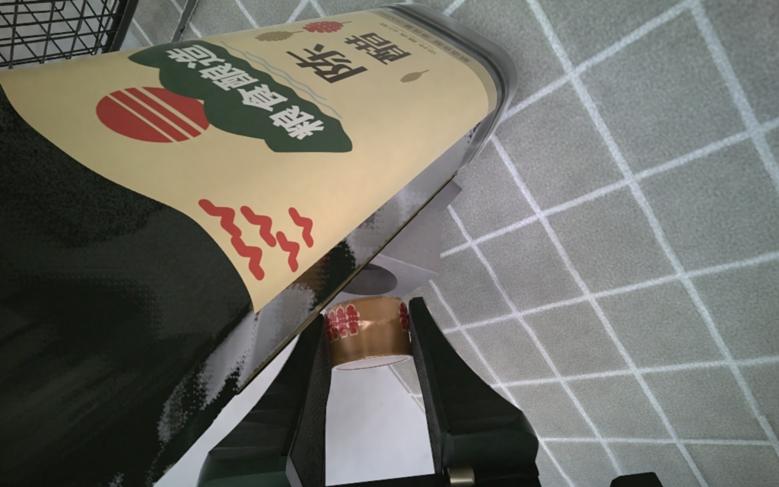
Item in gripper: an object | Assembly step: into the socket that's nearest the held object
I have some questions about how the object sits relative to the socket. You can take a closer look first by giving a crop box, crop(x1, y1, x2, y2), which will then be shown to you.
crop(300, 200, 470, 370)
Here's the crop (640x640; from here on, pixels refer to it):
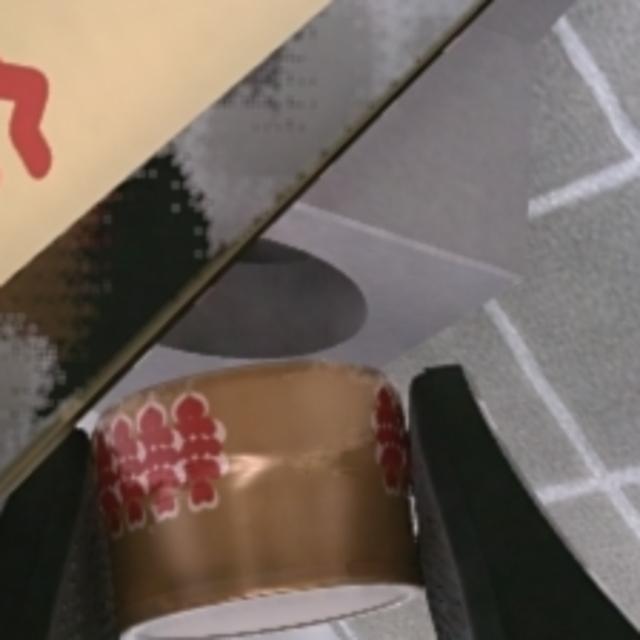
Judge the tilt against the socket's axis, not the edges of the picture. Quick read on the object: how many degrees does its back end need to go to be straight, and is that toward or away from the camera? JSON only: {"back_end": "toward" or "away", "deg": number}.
{"back_end": "toward", "deg": 5}
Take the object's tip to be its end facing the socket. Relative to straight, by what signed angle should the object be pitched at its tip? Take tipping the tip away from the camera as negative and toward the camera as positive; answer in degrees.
-5°
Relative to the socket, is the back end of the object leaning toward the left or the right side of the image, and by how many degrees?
Toward the right side, 15 degrees
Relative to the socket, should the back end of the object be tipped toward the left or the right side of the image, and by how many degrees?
Toward the left side, 15 degrees
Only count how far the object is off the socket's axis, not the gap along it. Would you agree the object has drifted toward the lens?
Yes
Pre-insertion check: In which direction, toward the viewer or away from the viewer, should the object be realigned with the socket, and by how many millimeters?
Away from the viewer, 5 mm
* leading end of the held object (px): (245, 405)
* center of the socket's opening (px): (217, 298)
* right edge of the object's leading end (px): (396, 387)
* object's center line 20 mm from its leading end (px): (270, 593)
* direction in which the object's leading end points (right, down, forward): [-0.15, -0.91, 0.39]
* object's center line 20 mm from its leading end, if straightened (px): (221, 590)
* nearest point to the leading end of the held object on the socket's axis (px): (199, 416)
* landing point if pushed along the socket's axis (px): (261, 284)
